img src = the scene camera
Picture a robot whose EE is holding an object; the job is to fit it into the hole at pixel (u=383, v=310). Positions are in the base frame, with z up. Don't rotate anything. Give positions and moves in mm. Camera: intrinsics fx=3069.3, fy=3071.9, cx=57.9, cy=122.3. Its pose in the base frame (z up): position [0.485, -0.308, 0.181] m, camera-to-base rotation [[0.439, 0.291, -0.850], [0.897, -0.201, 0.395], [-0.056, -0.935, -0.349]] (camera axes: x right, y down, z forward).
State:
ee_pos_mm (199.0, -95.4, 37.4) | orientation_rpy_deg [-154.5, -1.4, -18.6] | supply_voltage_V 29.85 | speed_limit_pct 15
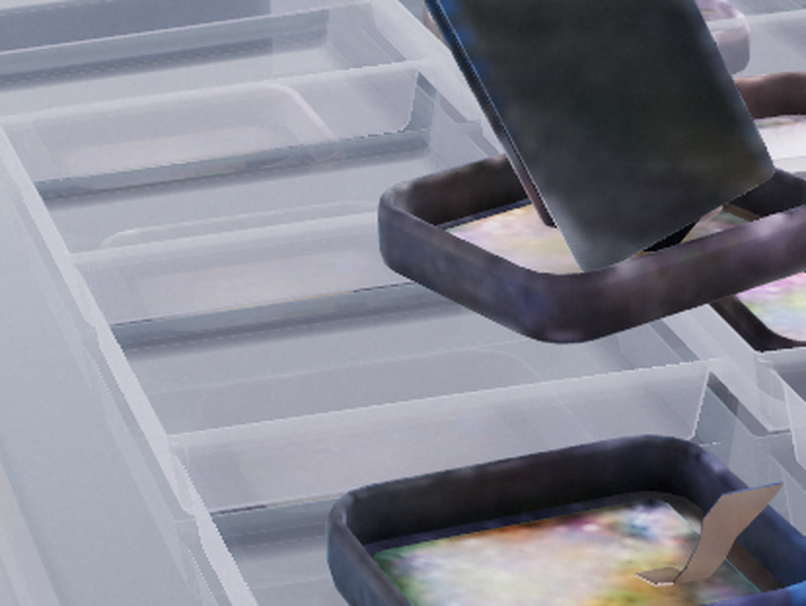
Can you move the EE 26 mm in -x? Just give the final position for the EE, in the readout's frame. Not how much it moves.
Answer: (173.0, -95.4, 37.4)

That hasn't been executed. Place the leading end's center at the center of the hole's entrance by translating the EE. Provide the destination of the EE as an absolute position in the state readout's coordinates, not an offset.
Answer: (191.7, -122.3, 35.0)

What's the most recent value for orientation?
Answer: [-154.5, -1.4, -18.6]
